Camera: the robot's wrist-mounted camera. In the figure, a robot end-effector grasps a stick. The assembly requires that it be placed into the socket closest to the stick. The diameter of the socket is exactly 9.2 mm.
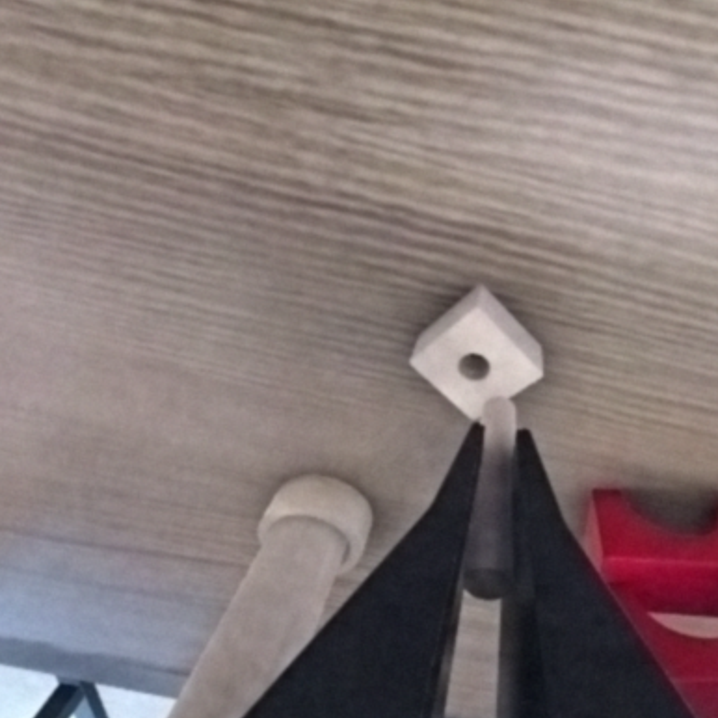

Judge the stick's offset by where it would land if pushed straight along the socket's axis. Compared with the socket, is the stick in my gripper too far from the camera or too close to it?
It's too far from the camera.

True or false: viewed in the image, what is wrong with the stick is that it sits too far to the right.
True
